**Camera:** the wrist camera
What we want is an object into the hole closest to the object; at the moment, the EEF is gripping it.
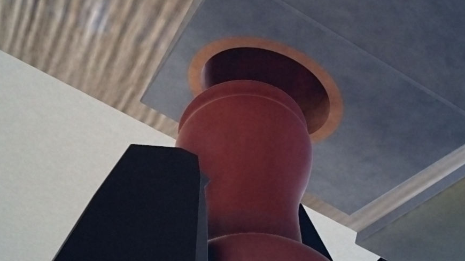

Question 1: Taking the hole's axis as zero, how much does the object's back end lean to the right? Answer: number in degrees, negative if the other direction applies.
13

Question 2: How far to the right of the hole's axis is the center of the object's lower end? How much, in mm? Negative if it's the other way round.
-1.4

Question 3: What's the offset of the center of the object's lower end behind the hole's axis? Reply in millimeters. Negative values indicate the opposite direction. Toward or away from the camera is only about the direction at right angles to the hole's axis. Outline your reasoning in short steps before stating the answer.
Leading end at (242, 133), hole at (264, 96)
Gap along the axis ≈ 13.3 mm
Pushed straight in, it lands at (261, 84)
Its miss has a component of 10.4 px toward the viewer
Scale that way ≈ 3.05 px/mm
Offset = 10.4 / 3.05 = 3.4 mm
=> -3.4

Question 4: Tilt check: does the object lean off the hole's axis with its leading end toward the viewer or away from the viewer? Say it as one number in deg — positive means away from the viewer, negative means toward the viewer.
23
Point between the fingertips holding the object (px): (255, 252)
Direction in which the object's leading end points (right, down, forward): [-0.04, -0.52, 0.85]
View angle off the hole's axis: 51 degrees
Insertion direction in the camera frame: [0.28, -0.74, 0.61]
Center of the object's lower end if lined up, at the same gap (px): (245, 145)
